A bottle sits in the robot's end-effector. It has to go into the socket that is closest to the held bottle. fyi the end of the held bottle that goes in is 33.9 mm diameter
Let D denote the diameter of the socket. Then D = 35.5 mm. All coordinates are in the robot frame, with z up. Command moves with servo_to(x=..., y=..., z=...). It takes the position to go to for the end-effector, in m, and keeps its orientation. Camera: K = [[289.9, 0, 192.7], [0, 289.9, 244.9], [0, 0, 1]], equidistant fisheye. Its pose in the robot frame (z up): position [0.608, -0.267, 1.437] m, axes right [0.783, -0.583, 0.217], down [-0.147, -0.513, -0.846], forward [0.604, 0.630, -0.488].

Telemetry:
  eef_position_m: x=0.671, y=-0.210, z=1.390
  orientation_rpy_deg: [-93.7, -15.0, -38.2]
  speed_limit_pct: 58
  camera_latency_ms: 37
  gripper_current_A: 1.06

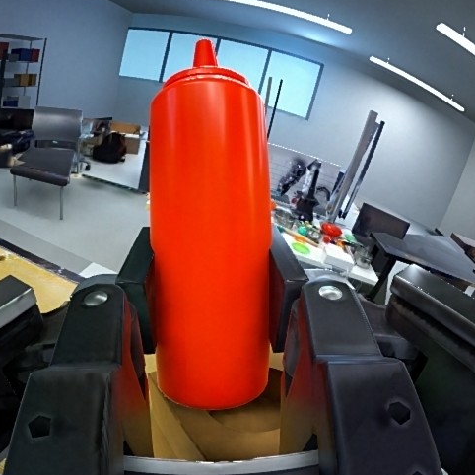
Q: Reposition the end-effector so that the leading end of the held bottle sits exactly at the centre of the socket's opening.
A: servo_to(x=0.684, y=-0.219, z=1.385)
